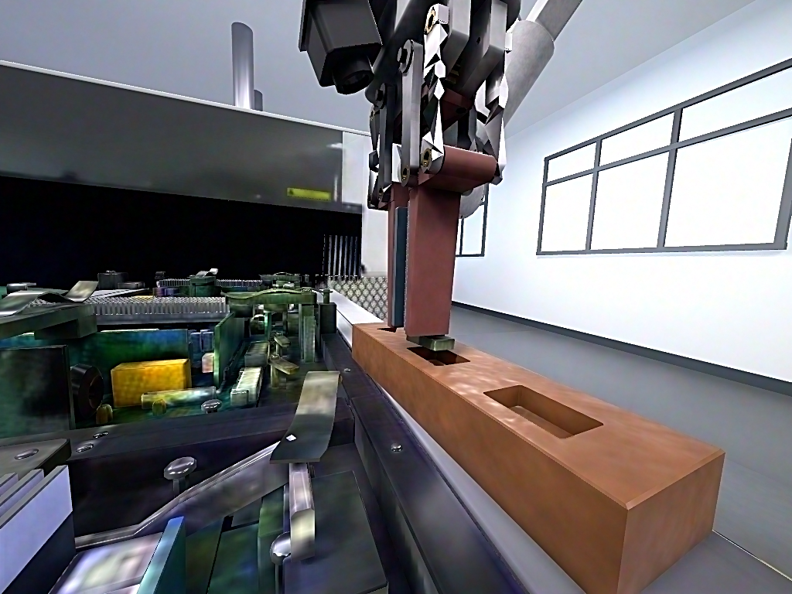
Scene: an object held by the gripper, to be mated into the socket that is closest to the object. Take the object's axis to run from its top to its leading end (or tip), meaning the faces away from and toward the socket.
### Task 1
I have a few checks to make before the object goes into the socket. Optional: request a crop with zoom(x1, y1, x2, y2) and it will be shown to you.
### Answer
zoom(370, 310, 500, 440)
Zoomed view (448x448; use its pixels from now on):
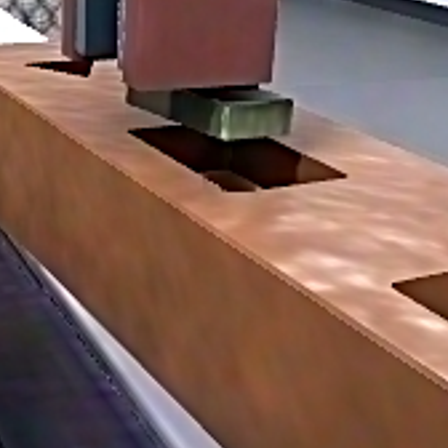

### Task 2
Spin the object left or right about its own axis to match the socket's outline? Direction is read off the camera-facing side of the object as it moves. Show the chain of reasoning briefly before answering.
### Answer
Across its leading end, its midline runs from (170, 120) to (238, 115)
Matched to the socket, that would run from (166, 118) to (241, 116)
So it's rolled about 7° right
Answer: left

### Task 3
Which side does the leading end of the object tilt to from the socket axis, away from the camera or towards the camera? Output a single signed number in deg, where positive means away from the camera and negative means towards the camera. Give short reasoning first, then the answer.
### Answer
Leading end at (205, 117)
10 mm back along its center line: (210, 49)
If it were straight, that would be at (208, 50)
The difference has a component of 0.7 px away from the camera
At about 1.37 px/mm, that's 0.7 / 1.37 = 0.5 mm
Its top leans asin(0.5 / 10) = 3° that way, so its leading end points towards the camera
Answer: -3

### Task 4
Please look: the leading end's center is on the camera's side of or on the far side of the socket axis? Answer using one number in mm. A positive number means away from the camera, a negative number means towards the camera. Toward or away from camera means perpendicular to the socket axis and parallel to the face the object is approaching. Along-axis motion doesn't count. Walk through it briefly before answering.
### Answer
Leading end at (205, 117), socket at (231, 152)
Gap along the axis ≈ 3.4 mm
Pushed straight in, it lands at (203, 140)
Its miss has a component of 10.1 px away from the camera
Scale that way ≈ 2.03 px/mm
Offset = 10.1 / 2.03 = 5.0 mm
Answer: 5.0
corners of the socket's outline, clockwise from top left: (124, 130), (230, 119), (352, 177), (232, 194)
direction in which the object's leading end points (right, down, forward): [-0.08, 0.99, 0.06]
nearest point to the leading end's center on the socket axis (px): (232, 128)
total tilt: 4 degrees
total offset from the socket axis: 6.3 mm
